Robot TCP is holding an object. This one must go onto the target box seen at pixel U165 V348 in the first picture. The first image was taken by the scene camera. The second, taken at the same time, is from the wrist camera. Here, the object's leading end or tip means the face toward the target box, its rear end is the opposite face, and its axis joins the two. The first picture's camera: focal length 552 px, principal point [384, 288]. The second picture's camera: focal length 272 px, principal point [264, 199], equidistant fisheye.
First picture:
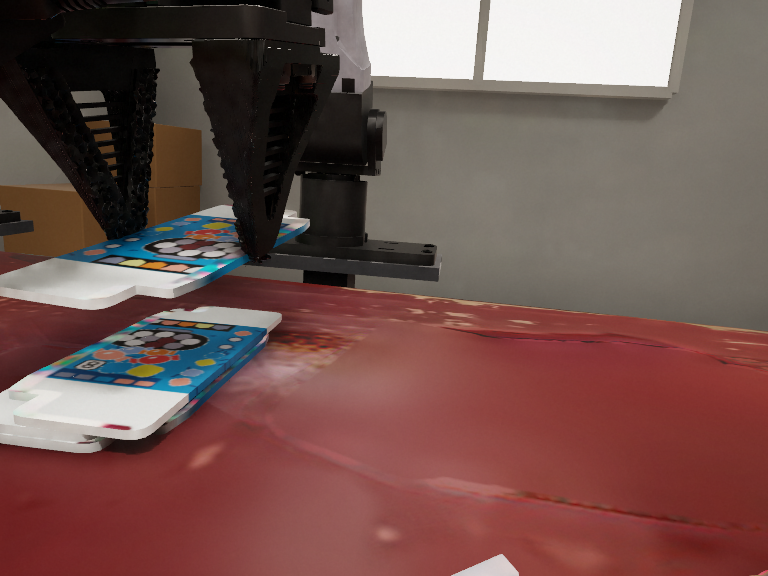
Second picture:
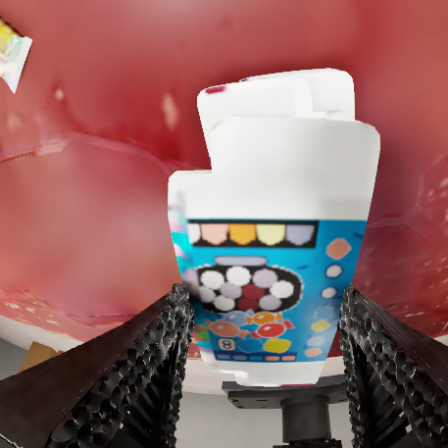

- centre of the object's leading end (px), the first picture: [195, 247]
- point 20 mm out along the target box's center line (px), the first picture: [164, 301]
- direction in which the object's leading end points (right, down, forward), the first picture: [-0.03, 0.94, 0.34]
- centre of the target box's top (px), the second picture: [289, 223]
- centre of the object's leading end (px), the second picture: [265, 304]
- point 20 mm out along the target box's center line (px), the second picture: [291, 252]
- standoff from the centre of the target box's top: 4.27 cm
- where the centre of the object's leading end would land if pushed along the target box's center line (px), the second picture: [266, 232]
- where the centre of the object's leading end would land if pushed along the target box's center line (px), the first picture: [196, 347]

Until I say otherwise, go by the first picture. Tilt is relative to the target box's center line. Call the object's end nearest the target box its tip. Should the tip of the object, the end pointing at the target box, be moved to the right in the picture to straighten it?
No

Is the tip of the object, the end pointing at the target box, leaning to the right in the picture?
Yes

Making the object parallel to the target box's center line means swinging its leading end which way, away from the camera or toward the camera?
toward

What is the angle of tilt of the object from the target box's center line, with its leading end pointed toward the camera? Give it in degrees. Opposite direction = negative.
-6

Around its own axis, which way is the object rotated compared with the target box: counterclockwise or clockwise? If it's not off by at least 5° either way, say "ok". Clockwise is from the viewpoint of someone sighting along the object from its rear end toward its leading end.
clockwise

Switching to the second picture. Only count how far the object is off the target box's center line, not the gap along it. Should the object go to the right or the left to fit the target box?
It should go to the right.
